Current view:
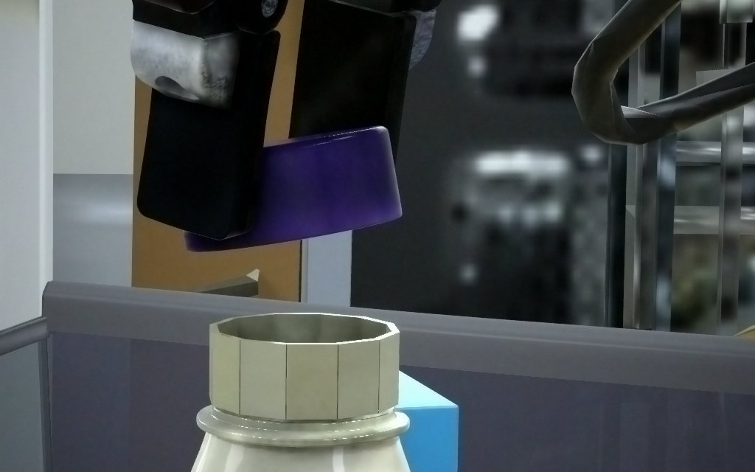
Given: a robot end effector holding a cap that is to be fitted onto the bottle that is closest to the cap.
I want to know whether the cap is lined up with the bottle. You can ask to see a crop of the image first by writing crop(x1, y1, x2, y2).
crop(90, 90, 430, 430)
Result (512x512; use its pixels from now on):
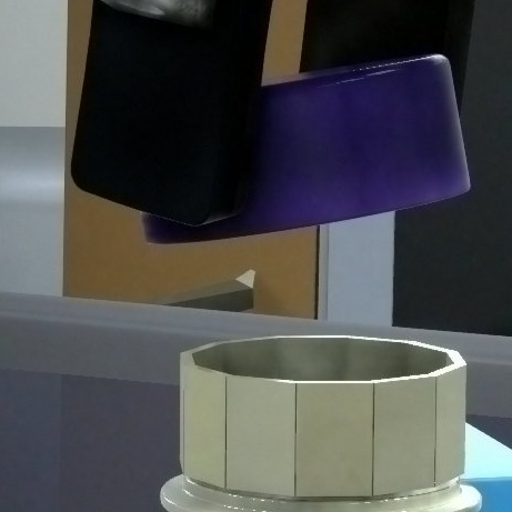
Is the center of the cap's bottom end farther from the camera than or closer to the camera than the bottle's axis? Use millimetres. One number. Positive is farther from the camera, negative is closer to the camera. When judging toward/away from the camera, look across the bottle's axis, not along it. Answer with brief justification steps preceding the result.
Lower end at (309, 217), bottle at (321, 357)
Gap along the axis ≈ 17.7 mm
Pushed straight on, it lands at (307, 356)
Its miss has a component of 1.1 px farther from the camera
Scale that way ≈ 1.34 px/mm
Offset = 1.1 / 1.34 = 0.8 mm
Answer: 0.8
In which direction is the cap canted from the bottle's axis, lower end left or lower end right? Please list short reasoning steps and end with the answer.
Lower end at (309, 217)
10 mm back along its center line: (295, 138)
If it were straight, that would be at (310, 138)
The difference has a component of 14.7 px left
At about 7.98 px/mm, that's 14.7 / 7.98 = 1.8 mm
Its top leans asin(1.8 / 10) = 10° that way, so its lower end points right
Answer: right
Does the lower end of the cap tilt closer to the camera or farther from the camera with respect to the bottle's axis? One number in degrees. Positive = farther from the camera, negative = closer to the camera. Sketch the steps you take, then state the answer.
If it were straight, the cap would be seen about 82° from end-on
It's seen about 87° from end-on
Its top leans 87 - 82 = 5° farther from the camera, so its lower end points closer to the camera
Answer: -5
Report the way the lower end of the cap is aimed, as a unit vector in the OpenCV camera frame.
[0.17, 0.98, 0.06]
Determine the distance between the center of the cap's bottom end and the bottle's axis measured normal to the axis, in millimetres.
2.0 mm
